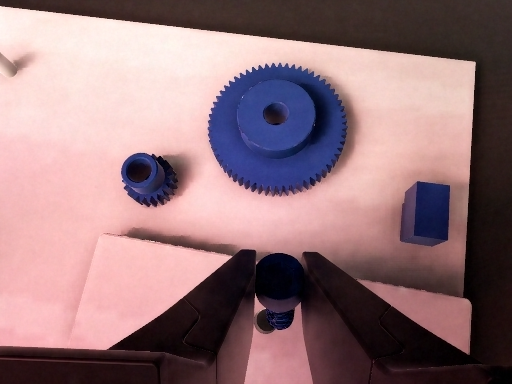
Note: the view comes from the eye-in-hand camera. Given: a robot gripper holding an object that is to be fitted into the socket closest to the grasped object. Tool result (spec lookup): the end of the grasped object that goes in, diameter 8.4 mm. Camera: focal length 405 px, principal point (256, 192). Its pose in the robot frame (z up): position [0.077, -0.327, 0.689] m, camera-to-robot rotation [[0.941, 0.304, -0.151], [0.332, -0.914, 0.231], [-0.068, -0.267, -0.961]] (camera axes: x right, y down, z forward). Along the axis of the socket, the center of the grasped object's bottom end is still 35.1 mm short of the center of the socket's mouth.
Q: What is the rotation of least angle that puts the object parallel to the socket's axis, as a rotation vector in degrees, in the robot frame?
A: [21, 7, 0]
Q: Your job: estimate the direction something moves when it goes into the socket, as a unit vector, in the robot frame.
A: [0.00, 0.00, -1.00]
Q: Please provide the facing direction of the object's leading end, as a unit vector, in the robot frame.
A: [0.11, -0.36, -0.93]
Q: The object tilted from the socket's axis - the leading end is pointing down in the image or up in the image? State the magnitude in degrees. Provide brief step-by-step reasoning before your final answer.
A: Leading end at (280, 316)
20 mm back along its center line: (279, 288)
If it were straight, that would be at (279, 318)
The difference has a component of 30.5 px up in the image
At about 4.02 px/mm, that's 30.5 / 4.02 = 7.6 mm
Its tail end leans asin(7.6 / 20) = 22° that way, so its leading end points down in the image
Answer: 22 degrees down
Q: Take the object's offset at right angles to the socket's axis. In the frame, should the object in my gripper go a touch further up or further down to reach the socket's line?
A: down
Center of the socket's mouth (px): (265, 321)
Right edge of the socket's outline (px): (277, 321)
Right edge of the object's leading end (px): (293, 316)
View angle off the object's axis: 21 degrees
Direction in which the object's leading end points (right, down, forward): [0.05, 0.61, 0.79]
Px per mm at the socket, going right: 2.6
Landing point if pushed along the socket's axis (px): (281, 313)
